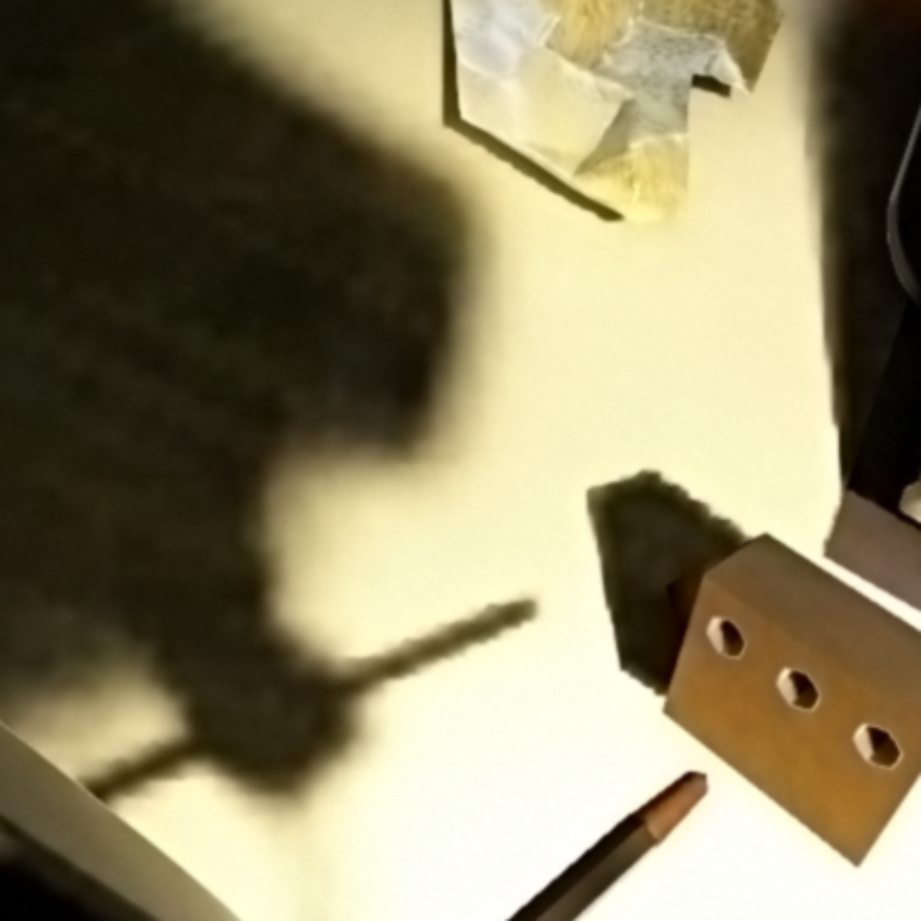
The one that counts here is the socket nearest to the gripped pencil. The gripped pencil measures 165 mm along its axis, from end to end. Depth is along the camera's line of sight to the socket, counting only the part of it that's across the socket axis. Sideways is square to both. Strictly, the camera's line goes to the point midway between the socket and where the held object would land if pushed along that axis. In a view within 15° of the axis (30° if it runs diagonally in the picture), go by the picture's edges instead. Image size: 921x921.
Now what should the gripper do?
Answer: Move the gripped pencil 4.1 mm away from the camera. Then slide it straight in.
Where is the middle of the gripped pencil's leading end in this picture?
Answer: (707, 773)
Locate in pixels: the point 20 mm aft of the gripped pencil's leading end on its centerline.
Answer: (633, 840)
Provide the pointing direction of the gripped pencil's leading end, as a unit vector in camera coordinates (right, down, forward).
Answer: [0.68, -0.42, 0.60]
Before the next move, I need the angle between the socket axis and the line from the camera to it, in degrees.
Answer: 46
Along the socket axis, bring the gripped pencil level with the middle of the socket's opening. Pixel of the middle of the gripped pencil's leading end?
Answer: (808, 680)
